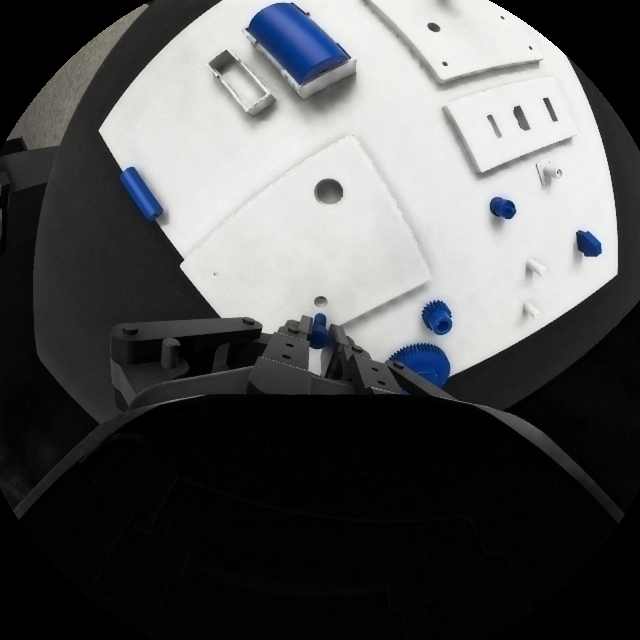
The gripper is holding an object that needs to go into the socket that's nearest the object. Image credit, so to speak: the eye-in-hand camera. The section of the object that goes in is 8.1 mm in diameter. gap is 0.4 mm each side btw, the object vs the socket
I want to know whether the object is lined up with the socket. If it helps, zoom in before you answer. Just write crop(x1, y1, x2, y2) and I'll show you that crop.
crop(280, 250, 380, 350)
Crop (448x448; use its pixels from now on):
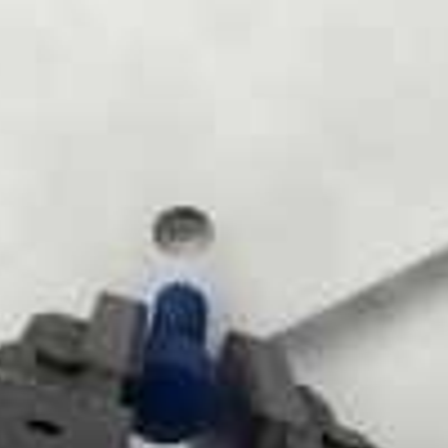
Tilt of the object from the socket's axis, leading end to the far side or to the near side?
Far side
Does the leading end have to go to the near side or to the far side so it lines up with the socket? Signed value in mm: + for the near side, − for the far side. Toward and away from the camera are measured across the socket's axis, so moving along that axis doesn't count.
+7.5
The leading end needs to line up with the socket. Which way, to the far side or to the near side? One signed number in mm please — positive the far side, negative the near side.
-7.5
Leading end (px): (181, 306)
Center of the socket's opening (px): (183, 234)
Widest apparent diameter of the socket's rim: 59 px
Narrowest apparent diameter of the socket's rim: 52 px
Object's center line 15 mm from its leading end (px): (173, 355)
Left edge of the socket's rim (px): (154, 228)
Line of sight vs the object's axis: 27.2°
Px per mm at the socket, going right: 6.5
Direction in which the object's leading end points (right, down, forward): [0.08, -0.46, 0.89]
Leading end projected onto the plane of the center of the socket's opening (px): (186, 277)
